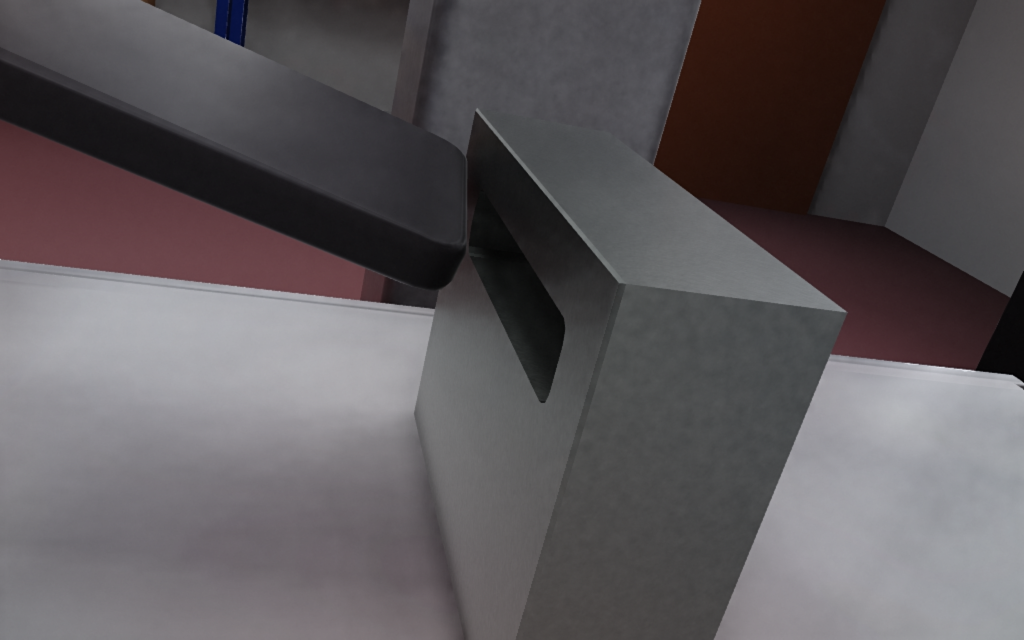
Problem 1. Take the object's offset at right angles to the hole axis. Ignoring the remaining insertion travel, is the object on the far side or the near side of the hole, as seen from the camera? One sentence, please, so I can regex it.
It is on the far side.
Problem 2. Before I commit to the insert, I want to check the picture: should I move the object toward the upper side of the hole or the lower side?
Move it toward the lower side in the picture.
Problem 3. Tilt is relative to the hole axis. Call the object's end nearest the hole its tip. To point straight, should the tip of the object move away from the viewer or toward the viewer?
away
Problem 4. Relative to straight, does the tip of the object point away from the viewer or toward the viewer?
toward
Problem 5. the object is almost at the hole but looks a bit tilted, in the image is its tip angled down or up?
its tip is angled down.
